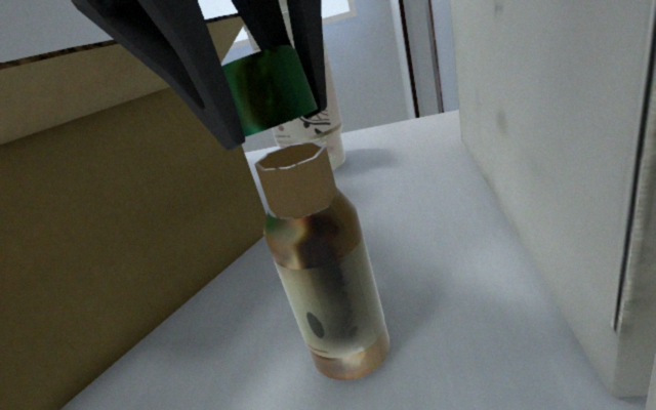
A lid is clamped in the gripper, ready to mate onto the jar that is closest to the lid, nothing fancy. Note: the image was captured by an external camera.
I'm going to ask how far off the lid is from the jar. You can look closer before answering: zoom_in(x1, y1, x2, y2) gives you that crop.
zoom_in(190, 30, 370, 210)
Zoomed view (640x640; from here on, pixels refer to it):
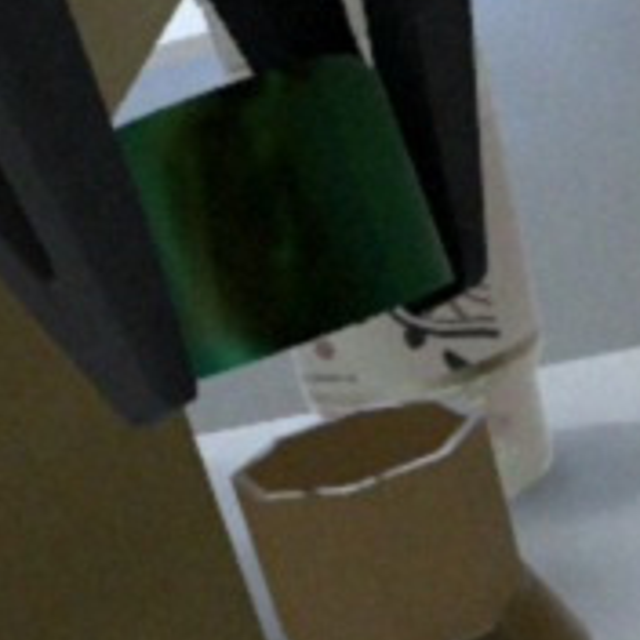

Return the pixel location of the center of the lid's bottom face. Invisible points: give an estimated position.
(304, 333)

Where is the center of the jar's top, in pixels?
(354, 444)

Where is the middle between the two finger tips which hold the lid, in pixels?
(315, 354)

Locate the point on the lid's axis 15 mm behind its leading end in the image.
(248, 186)

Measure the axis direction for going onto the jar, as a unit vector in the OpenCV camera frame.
[0.24, 0.87, 0.42]

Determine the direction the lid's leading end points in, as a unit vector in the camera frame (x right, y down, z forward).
[0.33, 0.90, 0.28]

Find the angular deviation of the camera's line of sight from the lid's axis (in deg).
87

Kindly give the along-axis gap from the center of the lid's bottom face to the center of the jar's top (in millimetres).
12

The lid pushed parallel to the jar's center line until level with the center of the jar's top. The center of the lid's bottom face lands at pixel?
(337, 440)

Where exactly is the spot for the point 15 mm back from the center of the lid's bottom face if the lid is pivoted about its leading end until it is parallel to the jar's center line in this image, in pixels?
(258, 184)

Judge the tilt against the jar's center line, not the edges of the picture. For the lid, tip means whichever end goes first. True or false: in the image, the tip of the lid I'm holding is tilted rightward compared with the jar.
True

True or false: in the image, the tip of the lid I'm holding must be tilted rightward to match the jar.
False

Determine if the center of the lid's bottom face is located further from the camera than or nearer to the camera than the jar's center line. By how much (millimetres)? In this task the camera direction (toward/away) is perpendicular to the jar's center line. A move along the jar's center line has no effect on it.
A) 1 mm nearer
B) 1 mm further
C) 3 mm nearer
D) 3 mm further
D

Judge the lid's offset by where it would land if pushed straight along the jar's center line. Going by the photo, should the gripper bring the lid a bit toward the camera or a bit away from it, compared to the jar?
A bit toward the camera, 3 mm.

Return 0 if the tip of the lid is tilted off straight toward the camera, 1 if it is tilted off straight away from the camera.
0

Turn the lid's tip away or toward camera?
away
